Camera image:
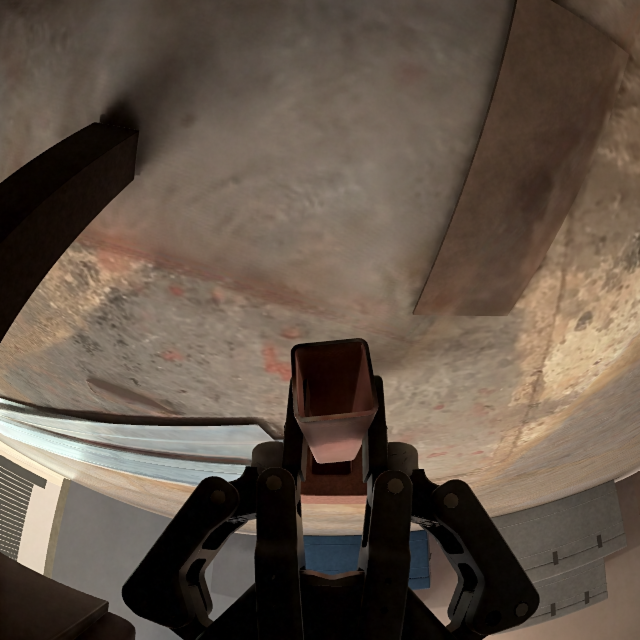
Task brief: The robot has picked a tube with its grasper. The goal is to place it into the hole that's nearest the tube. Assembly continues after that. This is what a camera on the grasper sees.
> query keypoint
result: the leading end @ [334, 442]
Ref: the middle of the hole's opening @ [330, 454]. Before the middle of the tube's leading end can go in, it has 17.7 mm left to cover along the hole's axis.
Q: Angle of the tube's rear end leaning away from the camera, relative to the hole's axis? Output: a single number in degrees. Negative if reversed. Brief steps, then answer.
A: If it were straight, the tube would be seen about 20° from end-on
It's seen about 10° from end-on
Its rear end leans 20 - 10 = 10° closer to the camera, so its leading end points farther from the camera
=> -10
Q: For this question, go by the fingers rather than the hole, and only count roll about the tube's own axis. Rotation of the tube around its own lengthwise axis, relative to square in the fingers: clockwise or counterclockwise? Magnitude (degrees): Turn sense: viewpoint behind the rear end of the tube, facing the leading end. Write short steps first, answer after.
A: Across its leading end, its midline runs from [314, 444] to [353, 440]
Square in the fingers, that would run from [314, 441] to [354, 442]
So it's rolled about 7° counterclockwise
=> 7 degrees counterclockwise
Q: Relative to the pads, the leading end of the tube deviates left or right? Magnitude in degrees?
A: 1 degree right
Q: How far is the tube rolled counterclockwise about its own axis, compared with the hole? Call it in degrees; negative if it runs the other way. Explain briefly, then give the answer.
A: Across its leading end, its midline runs from [314, 444] to [353, 440]
Matched to the hole, that would run from [314, 442] to [354, 442]
So it's rolled about 6° counterclockwise
=> 6
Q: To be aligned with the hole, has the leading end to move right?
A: No
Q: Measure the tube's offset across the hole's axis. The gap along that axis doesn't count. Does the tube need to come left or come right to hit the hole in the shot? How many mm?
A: Left, 2.4 mm
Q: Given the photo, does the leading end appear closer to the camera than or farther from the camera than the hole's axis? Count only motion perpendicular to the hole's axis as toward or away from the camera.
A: Farther
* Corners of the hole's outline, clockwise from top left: [311, 435], [351, 435], [351, 474], [309, 474]
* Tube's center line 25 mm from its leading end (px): [333, 434]
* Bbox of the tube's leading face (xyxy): [312, 420, 356, 464]
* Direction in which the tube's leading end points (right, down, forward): [0.04, 0.53, 0.85]
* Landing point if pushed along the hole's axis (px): [334, 451]
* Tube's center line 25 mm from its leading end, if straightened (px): [333, 426]
